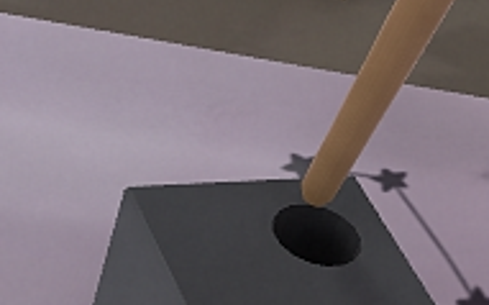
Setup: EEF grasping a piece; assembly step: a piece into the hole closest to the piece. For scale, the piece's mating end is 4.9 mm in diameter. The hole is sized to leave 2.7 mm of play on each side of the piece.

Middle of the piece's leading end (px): (313, 197)
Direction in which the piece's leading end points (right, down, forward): [-0.32, 0.66, 0.68]

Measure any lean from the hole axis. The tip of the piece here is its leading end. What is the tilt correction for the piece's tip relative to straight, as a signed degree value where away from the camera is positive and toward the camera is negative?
-6.9°
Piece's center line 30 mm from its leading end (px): (421, 6)
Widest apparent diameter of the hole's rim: 92 px
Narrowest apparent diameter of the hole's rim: 56 px

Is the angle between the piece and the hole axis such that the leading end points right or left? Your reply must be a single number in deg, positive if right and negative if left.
-7.1

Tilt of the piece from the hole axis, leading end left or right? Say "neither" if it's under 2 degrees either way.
Left
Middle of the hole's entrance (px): (317, 234)

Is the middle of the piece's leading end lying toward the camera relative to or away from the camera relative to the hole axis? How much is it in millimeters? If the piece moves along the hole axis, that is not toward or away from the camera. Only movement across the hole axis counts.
Away, 4 mm

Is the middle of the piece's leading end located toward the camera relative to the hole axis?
No
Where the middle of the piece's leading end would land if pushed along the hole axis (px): (309, 209)
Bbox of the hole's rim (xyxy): [272, 204, 361, 266]
